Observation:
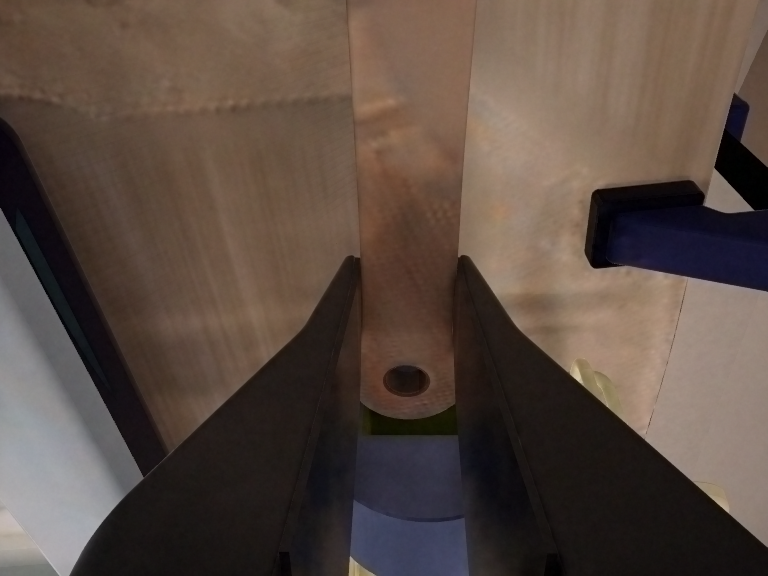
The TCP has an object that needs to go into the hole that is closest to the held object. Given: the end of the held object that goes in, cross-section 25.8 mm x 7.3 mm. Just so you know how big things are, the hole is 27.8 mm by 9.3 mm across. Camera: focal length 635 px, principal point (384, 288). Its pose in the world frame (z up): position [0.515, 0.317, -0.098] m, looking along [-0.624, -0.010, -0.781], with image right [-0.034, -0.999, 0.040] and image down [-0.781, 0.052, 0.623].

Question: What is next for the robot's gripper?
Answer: Move the object 4.4 mm right and 2.6 mm farther from the camera. Then slide it straight in.
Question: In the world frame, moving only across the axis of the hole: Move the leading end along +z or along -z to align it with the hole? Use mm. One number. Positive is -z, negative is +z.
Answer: 2.2
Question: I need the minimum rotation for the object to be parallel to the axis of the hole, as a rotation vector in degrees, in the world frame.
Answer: [0, 1, 1]
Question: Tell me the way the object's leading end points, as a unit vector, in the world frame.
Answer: [-1.00, 0.02, -0.02]
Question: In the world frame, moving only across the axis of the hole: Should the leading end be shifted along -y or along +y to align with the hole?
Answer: -y
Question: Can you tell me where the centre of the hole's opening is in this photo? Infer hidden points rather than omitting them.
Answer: (425, 419)
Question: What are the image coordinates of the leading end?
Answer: (406, 408)
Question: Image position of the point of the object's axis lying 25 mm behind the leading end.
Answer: (408, 329)
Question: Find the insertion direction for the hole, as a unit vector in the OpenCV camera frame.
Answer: [0.03, 0.78, 0.62]
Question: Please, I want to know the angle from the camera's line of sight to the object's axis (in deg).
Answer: 40
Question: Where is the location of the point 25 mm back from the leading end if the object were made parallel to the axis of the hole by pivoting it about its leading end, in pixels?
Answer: (405, 327)
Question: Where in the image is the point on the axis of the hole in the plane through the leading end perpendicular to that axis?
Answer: (425, 399)
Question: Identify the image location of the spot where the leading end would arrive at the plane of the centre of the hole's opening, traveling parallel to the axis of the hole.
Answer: (407, 427)
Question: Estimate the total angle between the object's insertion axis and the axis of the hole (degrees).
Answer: 2
